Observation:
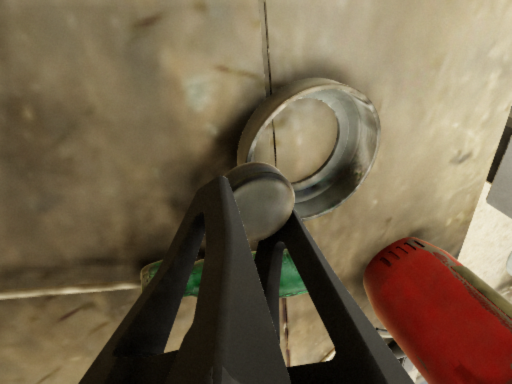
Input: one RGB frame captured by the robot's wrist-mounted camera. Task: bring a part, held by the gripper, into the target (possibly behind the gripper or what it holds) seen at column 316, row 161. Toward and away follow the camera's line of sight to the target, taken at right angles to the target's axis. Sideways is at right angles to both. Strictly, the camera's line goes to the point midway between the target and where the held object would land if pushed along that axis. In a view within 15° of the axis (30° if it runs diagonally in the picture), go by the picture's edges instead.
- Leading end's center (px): [248, 196]
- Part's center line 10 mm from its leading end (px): [257, 210]
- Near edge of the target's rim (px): [280, 111]
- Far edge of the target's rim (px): [344, 199]
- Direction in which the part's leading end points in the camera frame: [-0.36, -0.53, 0.77]
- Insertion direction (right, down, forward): [-0.37, -0.53, 0.77]

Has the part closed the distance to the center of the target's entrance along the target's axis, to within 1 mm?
Yes
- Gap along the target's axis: 0.7 mm
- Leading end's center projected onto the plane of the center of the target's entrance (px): [247, 195]

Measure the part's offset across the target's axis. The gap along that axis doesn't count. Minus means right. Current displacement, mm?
30.0 mm
